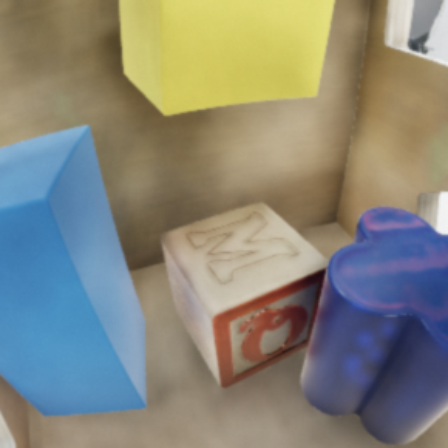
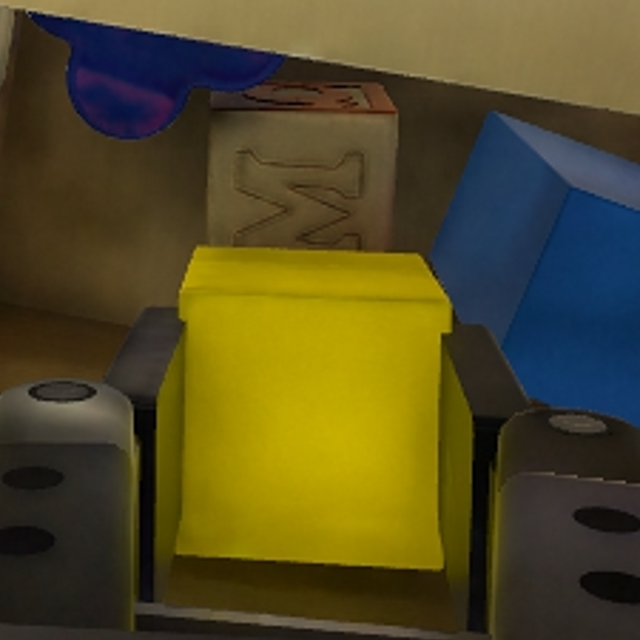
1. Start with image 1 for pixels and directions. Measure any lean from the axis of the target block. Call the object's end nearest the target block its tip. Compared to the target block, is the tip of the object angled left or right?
Left.

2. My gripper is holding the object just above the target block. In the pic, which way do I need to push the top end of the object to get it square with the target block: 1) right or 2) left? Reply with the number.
2

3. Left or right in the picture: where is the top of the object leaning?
Right

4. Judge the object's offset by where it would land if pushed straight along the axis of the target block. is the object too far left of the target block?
yes

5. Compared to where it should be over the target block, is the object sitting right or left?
left

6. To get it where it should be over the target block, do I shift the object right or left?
right

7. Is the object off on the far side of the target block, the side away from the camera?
Yes

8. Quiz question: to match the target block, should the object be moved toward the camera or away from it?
Toward it

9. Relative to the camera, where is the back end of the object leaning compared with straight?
Toward the camera

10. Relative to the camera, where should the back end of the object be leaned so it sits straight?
Away from the camera

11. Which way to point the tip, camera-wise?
Toward the camera.
